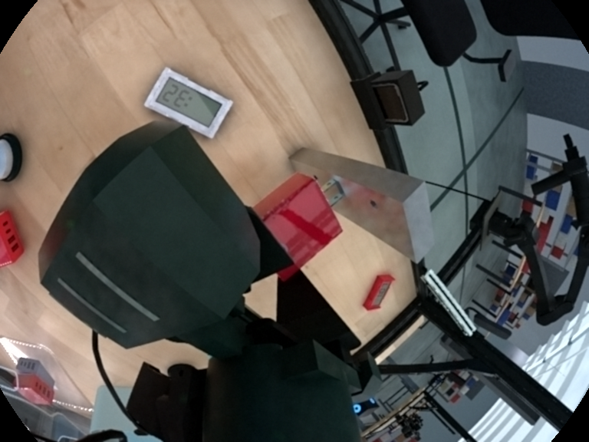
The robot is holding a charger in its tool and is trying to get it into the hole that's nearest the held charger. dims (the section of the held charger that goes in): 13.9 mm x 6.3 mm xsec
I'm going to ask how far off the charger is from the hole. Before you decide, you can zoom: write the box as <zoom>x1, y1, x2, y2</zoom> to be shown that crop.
<zoom>280, 150, 380, 250</zoom>
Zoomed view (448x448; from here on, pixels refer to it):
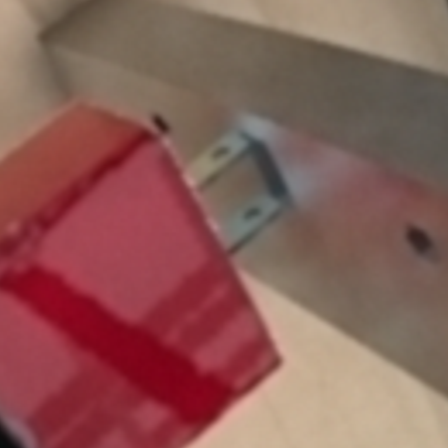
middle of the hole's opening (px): x=270, y=173
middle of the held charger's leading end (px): x=258, y=171
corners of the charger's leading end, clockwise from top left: x=229, y=132, x=252, y=140, x=286, y=209, x=263, y=199
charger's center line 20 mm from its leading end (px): x=164, y=248
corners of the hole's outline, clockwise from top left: x=238, y=131, x=265, y=142, x=301, y=215, x=275, y=202
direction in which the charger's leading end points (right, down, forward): [0.76, -0.63, 0.14]
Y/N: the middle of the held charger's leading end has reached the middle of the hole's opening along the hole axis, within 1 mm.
yes
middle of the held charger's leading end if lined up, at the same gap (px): x=268, y=174
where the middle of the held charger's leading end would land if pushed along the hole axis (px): x=260, y=169
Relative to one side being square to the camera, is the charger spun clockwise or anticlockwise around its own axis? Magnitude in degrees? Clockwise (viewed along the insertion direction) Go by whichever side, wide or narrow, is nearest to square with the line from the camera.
clockwise, 33°
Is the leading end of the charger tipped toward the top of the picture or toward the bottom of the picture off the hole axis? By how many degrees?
up, 1°
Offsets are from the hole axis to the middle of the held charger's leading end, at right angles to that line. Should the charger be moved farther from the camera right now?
No
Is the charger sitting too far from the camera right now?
Yes
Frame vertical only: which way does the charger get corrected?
Toward the bottom
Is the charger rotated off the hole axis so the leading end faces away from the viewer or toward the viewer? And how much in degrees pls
away, 2°
